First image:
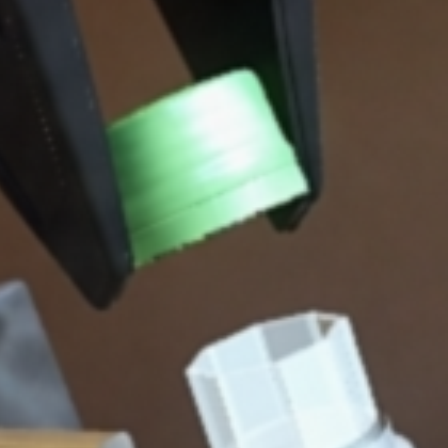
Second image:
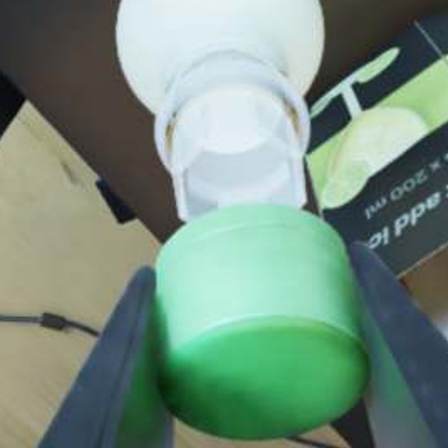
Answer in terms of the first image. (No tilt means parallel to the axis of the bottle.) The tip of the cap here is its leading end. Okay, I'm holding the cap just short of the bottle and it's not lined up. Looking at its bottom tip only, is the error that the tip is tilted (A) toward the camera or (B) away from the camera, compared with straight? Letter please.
A
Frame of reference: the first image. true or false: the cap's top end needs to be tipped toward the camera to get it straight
true
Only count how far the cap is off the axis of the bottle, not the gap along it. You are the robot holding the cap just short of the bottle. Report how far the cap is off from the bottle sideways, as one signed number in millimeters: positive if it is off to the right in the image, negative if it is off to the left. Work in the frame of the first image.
-2.1 mm
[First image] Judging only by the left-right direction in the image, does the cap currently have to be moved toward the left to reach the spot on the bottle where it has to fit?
No
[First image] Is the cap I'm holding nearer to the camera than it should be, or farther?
It's farther than it should be.
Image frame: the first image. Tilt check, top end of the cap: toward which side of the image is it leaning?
Left
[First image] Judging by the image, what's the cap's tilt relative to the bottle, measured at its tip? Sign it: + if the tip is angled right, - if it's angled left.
6°
